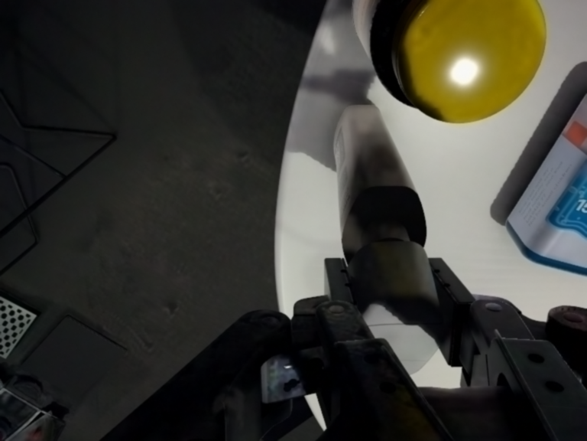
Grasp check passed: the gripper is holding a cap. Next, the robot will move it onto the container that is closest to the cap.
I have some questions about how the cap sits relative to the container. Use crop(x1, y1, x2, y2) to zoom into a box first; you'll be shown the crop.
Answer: crop(310, 200, 470, 360)
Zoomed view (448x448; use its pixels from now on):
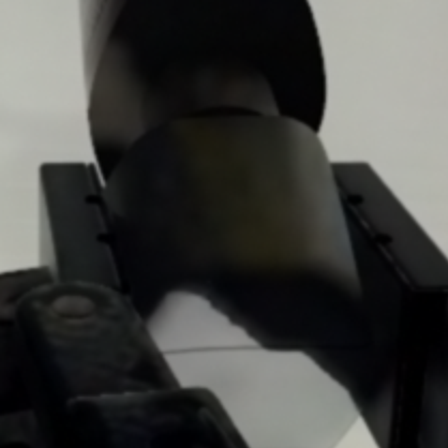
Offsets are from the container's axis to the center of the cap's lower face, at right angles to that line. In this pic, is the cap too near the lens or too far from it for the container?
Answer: Too far
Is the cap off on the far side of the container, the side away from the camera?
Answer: Yes
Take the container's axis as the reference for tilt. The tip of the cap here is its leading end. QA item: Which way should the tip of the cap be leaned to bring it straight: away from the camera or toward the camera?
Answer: The tip should be leaned 11° away from the camera.
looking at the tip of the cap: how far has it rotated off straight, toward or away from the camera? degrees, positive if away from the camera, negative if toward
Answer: -11°
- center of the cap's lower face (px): (209, 241)
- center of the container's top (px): (222, 164)
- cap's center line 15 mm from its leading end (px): (230, 341)
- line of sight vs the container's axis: 38°
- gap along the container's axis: 6.4 mm
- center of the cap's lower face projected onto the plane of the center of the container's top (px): (202, 209)
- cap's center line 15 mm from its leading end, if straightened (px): (228, 325)
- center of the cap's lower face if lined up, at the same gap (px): (229, 195)
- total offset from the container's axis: 7.6 mm
